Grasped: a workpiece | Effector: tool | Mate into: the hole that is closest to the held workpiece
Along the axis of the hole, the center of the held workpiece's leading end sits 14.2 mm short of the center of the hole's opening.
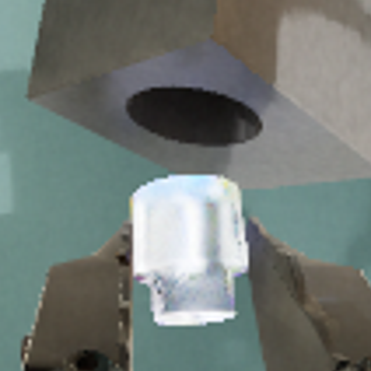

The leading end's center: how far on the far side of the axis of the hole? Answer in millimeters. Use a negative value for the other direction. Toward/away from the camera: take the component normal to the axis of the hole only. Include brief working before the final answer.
Leading end at [184, 192], hole at [193, 119]
Gap along the axis ≈ 14.2 mm
Pushed straight in, it lands at [195, 125]
Its miss has a component of 6.1 px farther from the camera
Scale that way ≈ 1.95 px/mm
Offset = 6.1 / 1.95 = 3.1 mm
Final answer: +3.1
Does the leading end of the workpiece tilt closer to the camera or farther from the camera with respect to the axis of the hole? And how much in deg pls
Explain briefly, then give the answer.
If it were straight, the workpiece would be seen about 74° from end-on
It's seen about 68° from end-on
Its back end leans 74 - 68 = 6° closer to the camera, so its leading end points farther from the camera
Final answer: farther, 6°
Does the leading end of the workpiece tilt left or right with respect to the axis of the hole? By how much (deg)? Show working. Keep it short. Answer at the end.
Leading end at [184, 192]
20 mm back along its center line: [192, 287]
If it were straight, that would be at [168, 288]
The difference has a component of 23.1 px right
At about 5.01 px/mm, that's 23.1 / 5.01 = 4.6 mm
Its back end leans asin(4.6 / 20) = 13° that way, so its leading end points left
Final answer: left, 13°
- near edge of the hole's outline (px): [198, 88]
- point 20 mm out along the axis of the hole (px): [177, 215]
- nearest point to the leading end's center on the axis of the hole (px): [182, 187]
